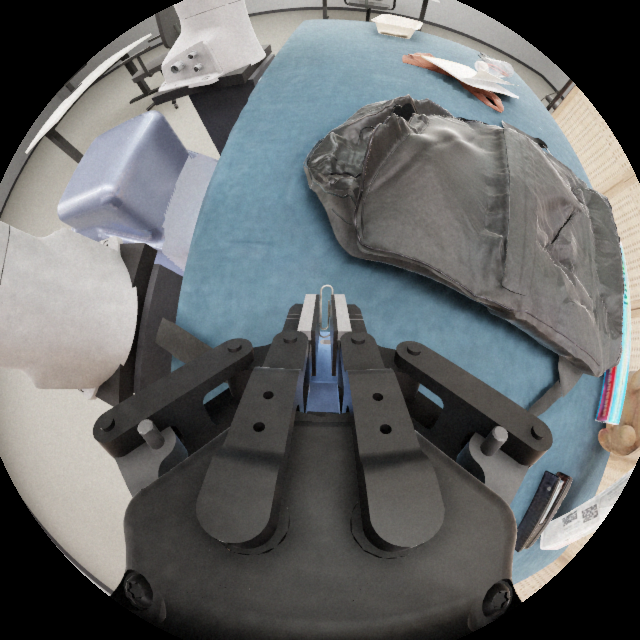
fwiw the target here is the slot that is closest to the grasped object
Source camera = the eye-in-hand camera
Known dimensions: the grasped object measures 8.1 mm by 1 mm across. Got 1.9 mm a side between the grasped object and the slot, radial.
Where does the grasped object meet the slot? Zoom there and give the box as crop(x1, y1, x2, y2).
crop(260, 280, 380, 400)
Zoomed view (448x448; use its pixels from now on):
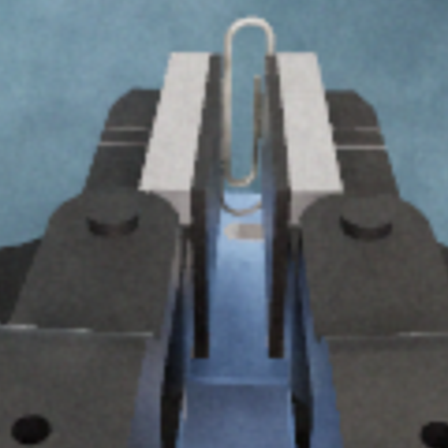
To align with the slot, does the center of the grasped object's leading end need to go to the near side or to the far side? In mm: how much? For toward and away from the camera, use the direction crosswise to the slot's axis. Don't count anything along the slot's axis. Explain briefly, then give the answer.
Leading end at (243, 215), slot at (268, 232)
Gap along the axis ≈ 9.9 mm
Pushed straight in, it lands at (241, 272)
Its miss has a component of 40.7 px to the near side
Scale that way ≈ 3.41 px/mm
Offset = 40.7 / 3.41 = 11.9 mm
Answer: Far side, 11.9 mm
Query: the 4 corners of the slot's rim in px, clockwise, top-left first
(232, 223), (303, 226), (304, 241), (231, 238)
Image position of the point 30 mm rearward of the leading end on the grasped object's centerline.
(247, 17)
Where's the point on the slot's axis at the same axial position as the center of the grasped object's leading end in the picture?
(270, 178)
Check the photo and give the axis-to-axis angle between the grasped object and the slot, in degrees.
1°
